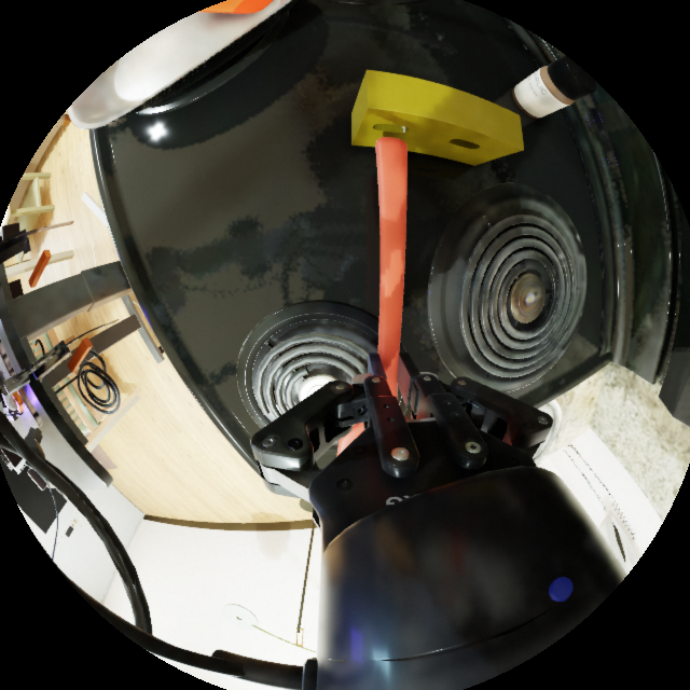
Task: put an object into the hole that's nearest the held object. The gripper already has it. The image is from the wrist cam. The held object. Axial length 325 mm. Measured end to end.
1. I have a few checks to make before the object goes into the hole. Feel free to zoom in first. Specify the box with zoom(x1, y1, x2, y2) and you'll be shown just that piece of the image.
zoom(320, 100, 460, 240)
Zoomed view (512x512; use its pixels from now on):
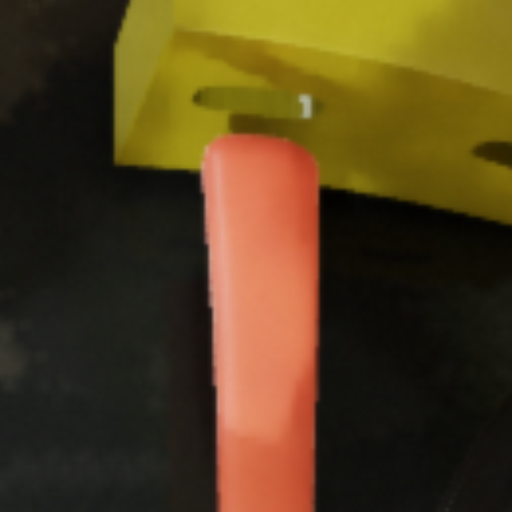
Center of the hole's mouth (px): [259, 102]
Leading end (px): [259, 140]
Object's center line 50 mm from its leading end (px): [265, 399]
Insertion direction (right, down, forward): [0.00, -0.92, -0.40]
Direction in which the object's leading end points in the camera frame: [0.00, -0.94, -0.34]
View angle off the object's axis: 63.0°
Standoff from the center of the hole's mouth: 9.3 mm
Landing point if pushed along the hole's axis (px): [258, 96]
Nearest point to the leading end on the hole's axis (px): [260, 145]
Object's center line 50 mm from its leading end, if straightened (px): [262, 402]
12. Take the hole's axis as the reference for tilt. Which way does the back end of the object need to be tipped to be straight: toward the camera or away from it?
The back end needs to be tipped away from the camera.
